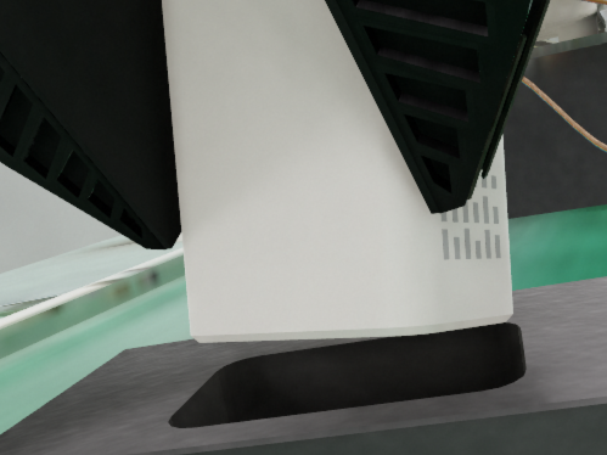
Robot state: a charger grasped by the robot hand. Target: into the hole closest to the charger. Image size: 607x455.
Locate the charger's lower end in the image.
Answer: [347, 333]

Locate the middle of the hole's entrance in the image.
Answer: [352, 370]

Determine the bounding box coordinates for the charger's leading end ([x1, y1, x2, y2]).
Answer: [177, 321, 526, 345]

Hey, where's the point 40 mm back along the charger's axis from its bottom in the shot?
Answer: [325, 23]

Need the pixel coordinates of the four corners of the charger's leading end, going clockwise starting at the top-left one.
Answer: [177, 345], [299, 331], [526, 321], [419, 337]

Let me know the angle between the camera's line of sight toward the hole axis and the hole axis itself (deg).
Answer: 74 degrees

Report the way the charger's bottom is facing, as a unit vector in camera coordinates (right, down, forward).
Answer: [0.07, 0.99, 0.07]

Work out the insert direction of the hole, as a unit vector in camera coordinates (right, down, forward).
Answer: [0.19, 0.95, 0.25]

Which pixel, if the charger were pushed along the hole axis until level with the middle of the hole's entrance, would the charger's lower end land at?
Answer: [354, 370]

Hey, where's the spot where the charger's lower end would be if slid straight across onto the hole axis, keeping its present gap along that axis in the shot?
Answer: [345, 334]

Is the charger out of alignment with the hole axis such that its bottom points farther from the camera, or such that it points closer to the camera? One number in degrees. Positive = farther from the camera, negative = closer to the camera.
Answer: -11

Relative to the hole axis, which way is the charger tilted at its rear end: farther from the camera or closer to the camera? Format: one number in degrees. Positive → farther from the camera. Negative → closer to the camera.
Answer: +11

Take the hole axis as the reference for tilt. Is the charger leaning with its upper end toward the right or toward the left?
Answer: Its upper end is leaning toward the right.

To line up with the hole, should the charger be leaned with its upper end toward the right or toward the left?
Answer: Its upper end should be leaned toward the left.

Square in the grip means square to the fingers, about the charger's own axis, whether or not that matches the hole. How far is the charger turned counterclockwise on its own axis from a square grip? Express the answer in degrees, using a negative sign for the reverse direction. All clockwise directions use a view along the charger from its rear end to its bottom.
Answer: -5

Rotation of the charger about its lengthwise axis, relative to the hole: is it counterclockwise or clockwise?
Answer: Clockwise

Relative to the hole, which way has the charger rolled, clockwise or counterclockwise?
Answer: Clockwise
